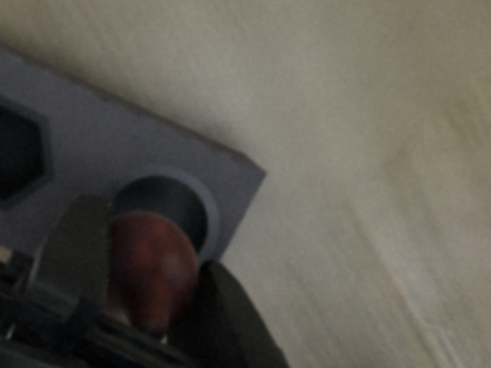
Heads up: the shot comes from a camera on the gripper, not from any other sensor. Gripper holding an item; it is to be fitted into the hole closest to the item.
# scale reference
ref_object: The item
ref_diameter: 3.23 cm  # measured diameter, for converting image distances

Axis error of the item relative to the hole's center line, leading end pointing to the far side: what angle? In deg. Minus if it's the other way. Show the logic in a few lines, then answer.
If it were straight, the item would be seen about 20° from end-on
It's seen about 28° from end-on
Its rear end leans 28 - 20 = 8° to the far side, so its leading end points to the near side
=> -8
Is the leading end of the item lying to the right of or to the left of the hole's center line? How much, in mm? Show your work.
Leading end at (137, 253), hole at (156, 225)
Gap along the axis ≈ 23.6 mm
Pushed straight in, it lands at (137, 230)
Its miss has a component of 19.4 px left
Scale that way ≈ 2.94 px/mm
Offset = 19.4 / 2.94 = 6.6 mm
=> left, 6.6 mm
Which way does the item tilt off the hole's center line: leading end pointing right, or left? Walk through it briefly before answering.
Leading end at (137, 253)
30 mm back along its center line: (146, 310)
If it were straight, that would be at (138, 295)
The difference has a component of 6.3 px right
At about 4.04 px/mm, that's 6.3 / 4.04 = 1.6 mm
Its rear end leans asin(1.6 / 30) = 3° that way, so its leading end points left
=> left
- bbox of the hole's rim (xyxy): [105, 175, 208, 273]
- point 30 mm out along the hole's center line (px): (160, 255)
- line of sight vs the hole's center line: 17 deg
